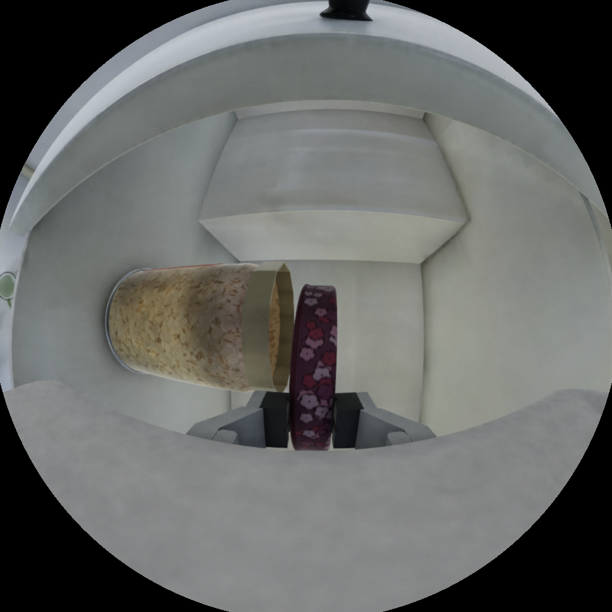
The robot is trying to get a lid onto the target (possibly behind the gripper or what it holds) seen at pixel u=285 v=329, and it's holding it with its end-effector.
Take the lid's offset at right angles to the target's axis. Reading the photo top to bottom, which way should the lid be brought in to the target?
Toward the top
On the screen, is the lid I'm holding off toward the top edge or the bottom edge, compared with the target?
bottom
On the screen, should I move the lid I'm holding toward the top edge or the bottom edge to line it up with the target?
top
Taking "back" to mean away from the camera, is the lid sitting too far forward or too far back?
too far forward
